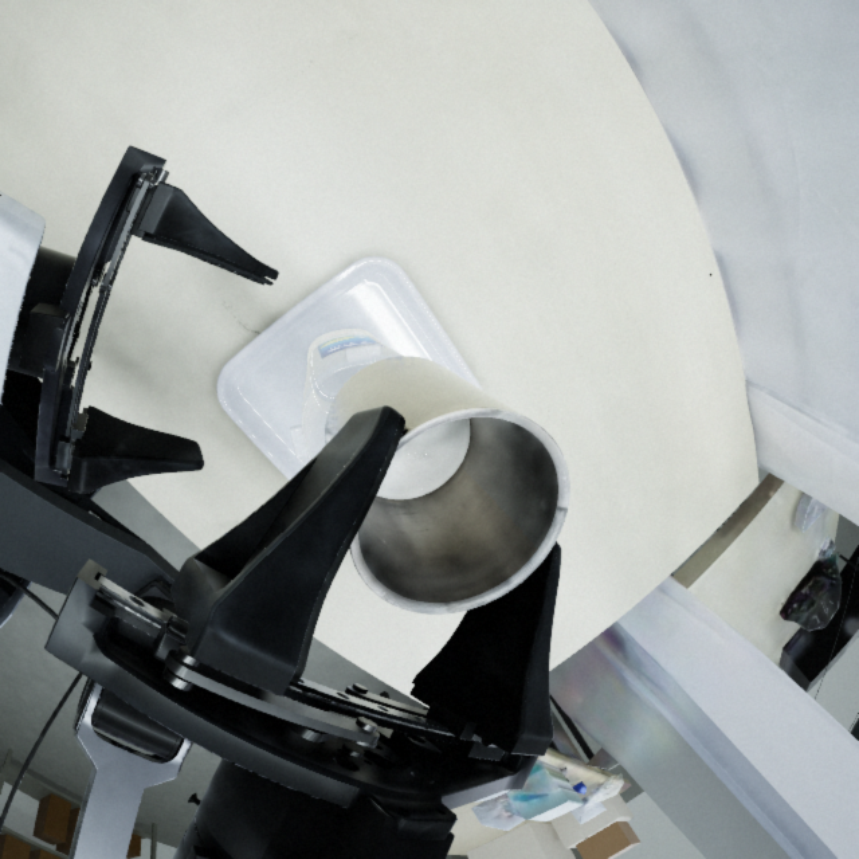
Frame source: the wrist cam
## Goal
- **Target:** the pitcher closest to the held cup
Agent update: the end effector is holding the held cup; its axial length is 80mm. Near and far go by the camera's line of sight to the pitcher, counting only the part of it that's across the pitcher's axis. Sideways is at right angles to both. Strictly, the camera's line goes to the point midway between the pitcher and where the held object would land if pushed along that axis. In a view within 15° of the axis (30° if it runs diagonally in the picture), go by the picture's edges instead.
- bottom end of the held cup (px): [402, 432]
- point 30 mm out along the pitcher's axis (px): [390, 455]
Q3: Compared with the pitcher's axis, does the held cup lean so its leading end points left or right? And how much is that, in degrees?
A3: left, 1°
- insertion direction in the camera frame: [-0.28, -0.34, 0.90]
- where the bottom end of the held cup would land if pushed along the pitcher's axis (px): [389, 412]
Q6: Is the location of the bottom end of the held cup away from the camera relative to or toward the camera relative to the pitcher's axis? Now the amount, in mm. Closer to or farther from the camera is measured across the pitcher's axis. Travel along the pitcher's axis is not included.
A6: toward, 6.9 mm
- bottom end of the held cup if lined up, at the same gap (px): [390, 455]
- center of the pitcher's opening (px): [378, 432]
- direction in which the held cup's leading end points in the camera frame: [-0.30, -0.33, 0.90]
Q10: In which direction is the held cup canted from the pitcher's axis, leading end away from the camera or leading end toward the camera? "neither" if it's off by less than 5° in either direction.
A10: neither
